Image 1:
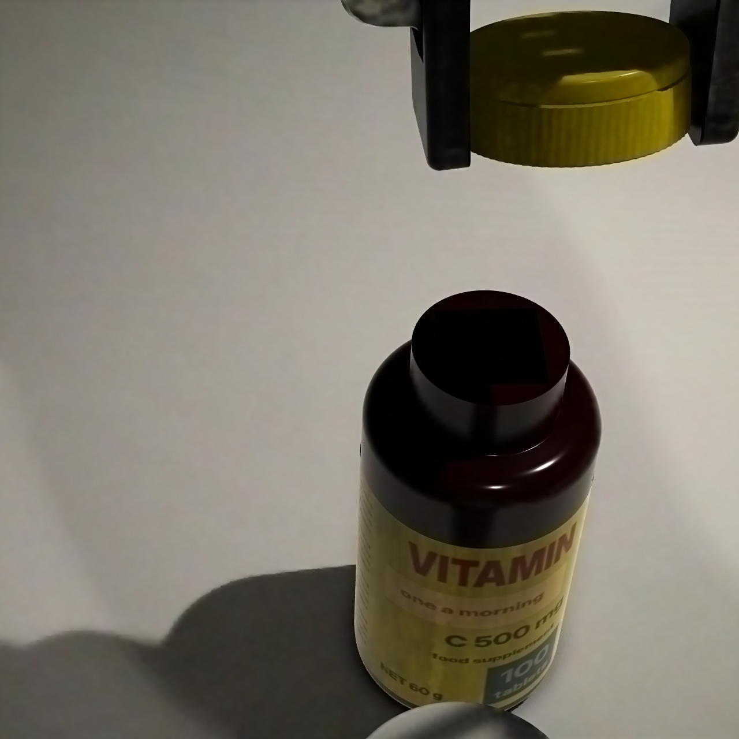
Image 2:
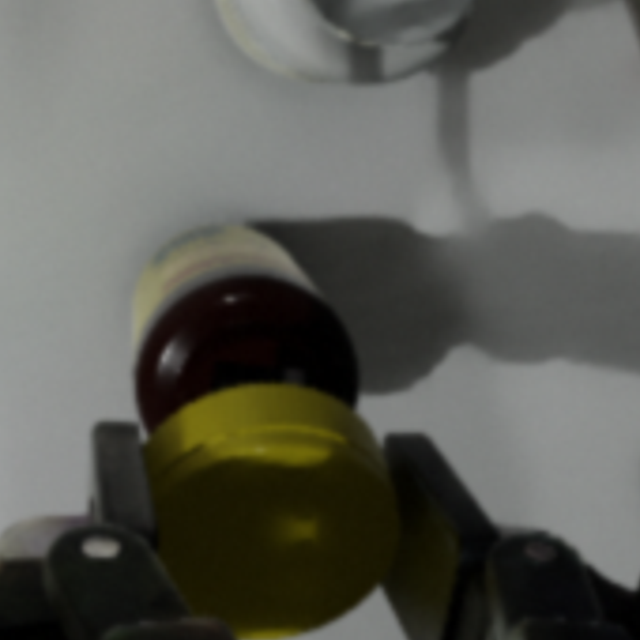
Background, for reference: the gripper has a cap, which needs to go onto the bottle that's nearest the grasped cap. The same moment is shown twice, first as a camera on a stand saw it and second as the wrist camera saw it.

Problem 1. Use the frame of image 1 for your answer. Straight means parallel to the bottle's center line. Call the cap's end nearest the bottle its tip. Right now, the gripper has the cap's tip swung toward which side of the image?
Right

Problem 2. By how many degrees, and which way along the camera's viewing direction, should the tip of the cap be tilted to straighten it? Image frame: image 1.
17.9° away from the camera

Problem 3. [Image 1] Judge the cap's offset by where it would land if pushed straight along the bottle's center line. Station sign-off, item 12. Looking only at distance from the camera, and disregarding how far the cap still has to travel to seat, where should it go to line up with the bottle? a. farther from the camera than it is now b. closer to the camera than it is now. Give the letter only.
a

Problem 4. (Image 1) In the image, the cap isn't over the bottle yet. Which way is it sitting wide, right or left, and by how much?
Right, 8.9 mm
